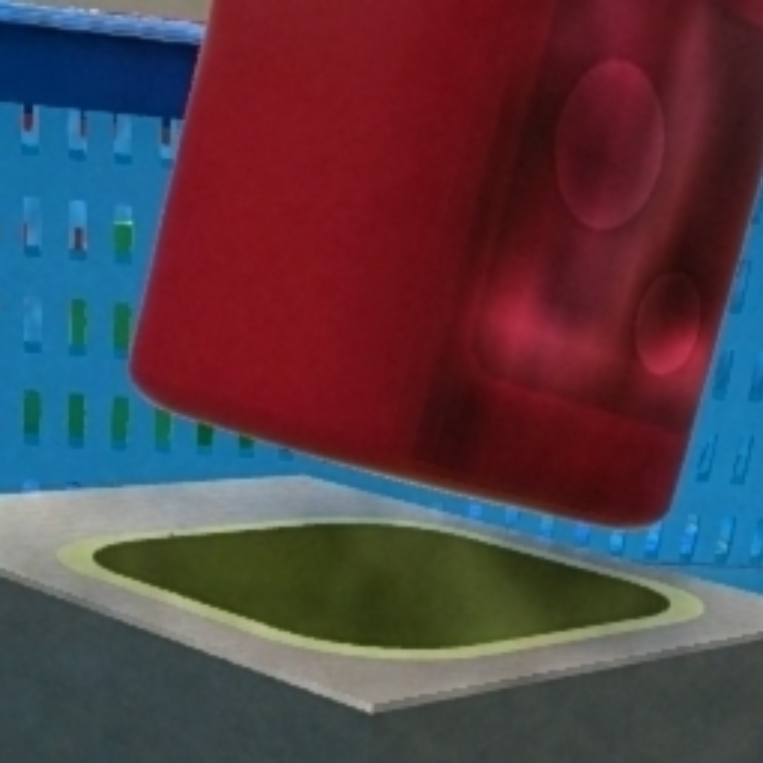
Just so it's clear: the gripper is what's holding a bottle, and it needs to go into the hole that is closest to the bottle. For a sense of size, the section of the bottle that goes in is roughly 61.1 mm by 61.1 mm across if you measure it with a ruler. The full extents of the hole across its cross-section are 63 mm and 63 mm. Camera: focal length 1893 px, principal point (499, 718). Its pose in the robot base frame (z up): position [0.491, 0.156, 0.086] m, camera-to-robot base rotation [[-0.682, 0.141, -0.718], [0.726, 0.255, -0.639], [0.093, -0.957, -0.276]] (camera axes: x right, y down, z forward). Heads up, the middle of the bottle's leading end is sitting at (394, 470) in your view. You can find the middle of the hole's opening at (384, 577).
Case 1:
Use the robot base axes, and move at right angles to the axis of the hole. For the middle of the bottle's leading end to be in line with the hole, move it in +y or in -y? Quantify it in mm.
+y, 3.4 mm
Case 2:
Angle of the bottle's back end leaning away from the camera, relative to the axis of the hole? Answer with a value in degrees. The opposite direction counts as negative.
7
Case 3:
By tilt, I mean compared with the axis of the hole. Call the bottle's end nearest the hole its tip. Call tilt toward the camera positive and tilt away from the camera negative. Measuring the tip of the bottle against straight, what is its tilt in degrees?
+7°
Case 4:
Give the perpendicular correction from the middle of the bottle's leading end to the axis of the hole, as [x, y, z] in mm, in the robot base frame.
[3.7, 3.4, 0.0]
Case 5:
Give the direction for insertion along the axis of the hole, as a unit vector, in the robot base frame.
[0.00, 0.00, -1.00]
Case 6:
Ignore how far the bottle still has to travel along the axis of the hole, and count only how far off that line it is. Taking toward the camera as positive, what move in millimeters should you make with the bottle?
5.0 mm
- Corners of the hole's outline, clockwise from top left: (42, 548), (392, 516), (719, 605), (373, 662)
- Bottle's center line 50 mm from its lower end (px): (490, 90)
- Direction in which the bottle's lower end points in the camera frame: [-0.25, 0.96, 0.14]
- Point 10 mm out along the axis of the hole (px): (390, 502)
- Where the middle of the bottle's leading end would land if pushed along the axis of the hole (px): (387, 569)
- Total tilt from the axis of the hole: 12°
